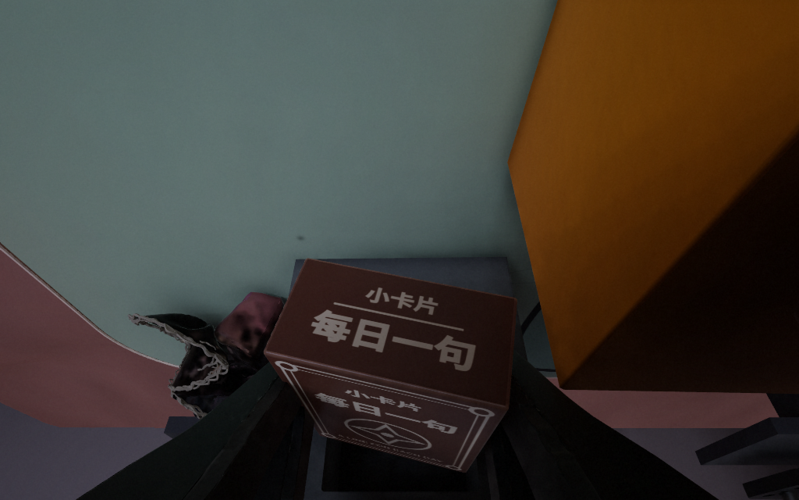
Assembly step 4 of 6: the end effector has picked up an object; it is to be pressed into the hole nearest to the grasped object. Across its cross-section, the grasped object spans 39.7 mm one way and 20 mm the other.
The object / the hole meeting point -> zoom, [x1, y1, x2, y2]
[270, 200, 570, 500]
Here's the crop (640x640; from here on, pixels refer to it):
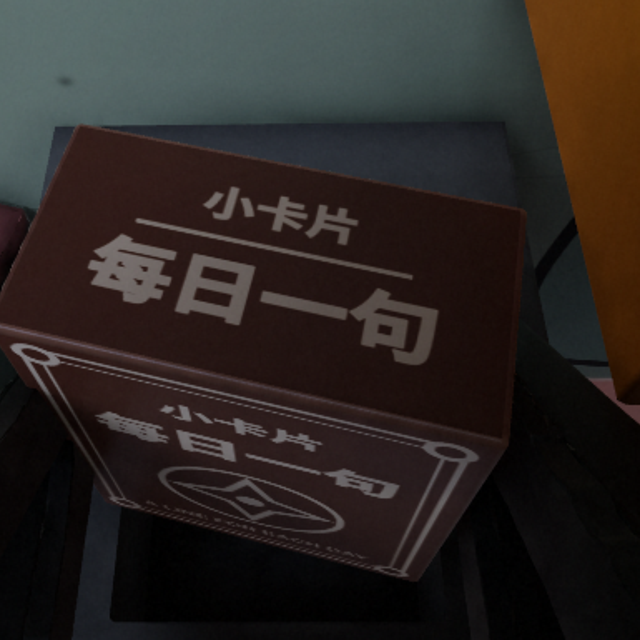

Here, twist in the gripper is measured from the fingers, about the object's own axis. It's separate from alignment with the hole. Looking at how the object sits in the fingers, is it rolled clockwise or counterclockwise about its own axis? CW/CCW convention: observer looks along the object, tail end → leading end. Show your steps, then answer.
Across its leading end, its midline runs from (129, 424) to (429, 497)
Square in the fingers, that would run from (121, 460) to (429, 458)
So it's rolled about 14° clockwise
So: clockwise

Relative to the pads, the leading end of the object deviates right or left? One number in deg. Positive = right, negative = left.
0

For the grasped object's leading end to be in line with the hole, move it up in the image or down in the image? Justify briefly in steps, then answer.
Leading end at (275, 459), hole at (277, 523)
Gap along the axis ≈ 12.3 mm
Pushed straight in, it lands at (277, 487)
Its miss has a component of 35.2 px up in the image
Scale that way ≈ 7.71 px/mm
Offset = 35.2 / 7.71 = 4.6 mm
So: down

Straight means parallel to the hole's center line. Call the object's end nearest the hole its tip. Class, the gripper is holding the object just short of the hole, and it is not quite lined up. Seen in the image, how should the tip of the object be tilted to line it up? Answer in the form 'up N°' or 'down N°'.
down 2°

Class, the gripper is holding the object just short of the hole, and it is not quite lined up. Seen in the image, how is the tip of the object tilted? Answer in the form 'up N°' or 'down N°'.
up 2°

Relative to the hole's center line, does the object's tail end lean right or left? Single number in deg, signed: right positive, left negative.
1

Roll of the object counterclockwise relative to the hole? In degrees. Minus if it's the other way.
-13
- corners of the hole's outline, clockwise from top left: (128, 436), (428, 434), (447, 622), (108, 622)
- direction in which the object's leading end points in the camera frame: [0.01, 0.60, 0.80]
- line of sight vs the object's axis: 15 deg
